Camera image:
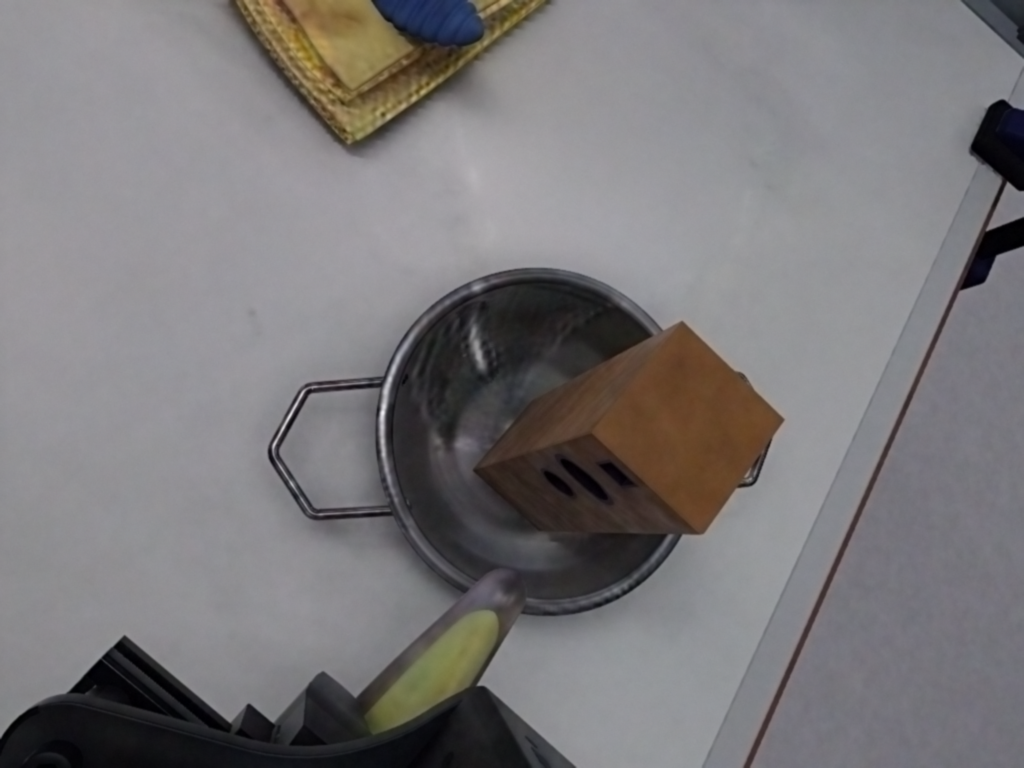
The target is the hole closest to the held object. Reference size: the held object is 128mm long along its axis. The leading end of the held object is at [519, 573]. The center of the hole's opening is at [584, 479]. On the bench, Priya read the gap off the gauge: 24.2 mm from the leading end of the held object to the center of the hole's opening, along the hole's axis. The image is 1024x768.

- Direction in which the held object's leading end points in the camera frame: [0.67, -0.70, 0.24]
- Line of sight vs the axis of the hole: 74°
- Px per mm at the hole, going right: 4.6
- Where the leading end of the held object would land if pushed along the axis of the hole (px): [588, 487]
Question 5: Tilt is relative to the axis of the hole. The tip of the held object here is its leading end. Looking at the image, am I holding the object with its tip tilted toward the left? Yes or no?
No
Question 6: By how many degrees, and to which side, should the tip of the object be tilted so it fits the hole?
3° to the left
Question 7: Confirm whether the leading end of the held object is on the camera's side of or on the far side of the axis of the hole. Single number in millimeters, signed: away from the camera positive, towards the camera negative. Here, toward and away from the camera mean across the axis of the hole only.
+3
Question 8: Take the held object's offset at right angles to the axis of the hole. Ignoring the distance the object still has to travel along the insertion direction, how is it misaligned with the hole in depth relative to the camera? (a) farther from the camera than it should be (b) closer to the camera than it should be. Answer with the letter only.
a
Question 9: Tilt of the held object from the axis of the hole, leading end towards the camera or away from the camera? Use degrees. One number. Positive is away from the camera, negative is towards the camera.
-4
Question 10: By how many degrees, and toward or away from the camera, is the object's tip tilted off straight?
4 degrees, toward the camera.
